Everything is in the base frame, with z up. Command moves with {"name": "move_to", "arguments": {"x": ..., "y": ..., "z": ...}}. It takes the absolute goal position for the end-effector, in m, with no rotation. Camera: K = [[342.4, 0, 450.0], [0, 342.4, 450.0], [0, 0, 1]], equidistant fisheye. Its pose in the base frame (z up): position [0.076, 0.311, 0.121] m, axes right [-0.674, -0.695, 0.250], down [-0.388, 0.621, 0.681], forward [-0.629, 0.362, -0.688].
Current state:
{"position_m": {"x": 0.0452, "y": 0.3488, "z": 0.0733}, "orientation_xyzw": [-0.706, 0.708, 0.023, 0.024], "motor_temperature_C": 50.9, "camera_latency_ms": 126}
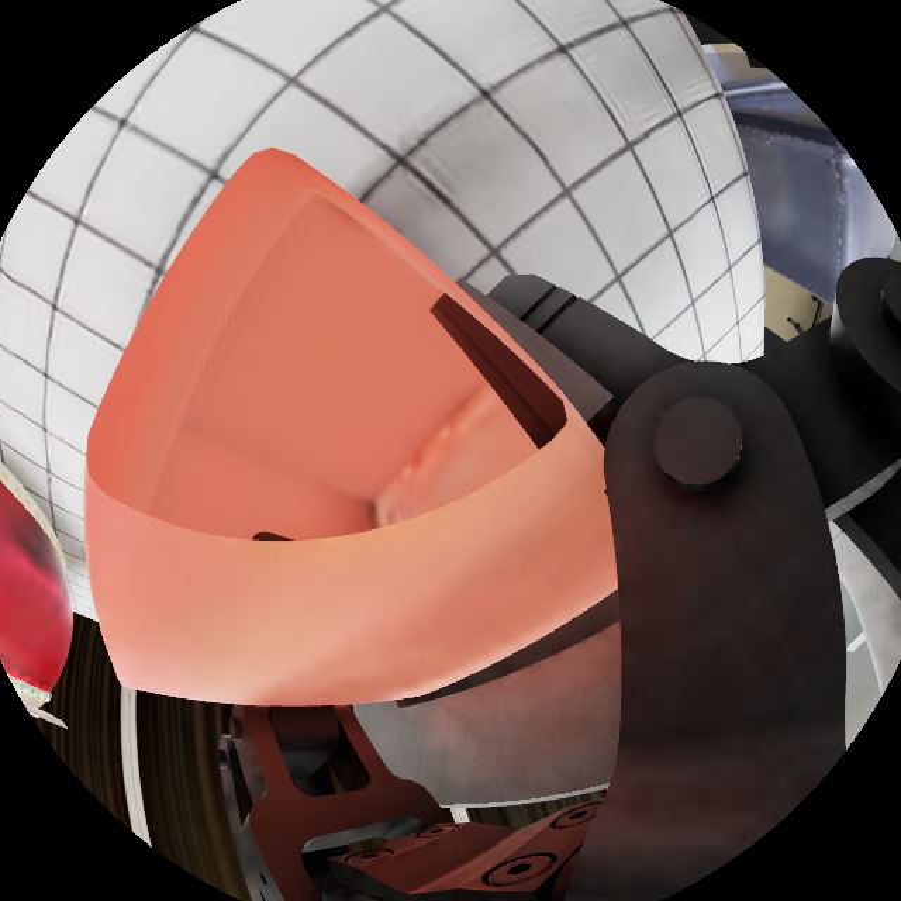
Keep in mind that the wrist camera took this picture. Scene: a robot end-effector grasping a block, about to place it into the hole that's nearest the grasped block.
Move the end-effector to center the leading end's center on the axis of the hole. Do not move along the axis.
{"name": "move_to", "arguments": {"x": 0.0452, "y": 0.3582, "z": 0.0764}}
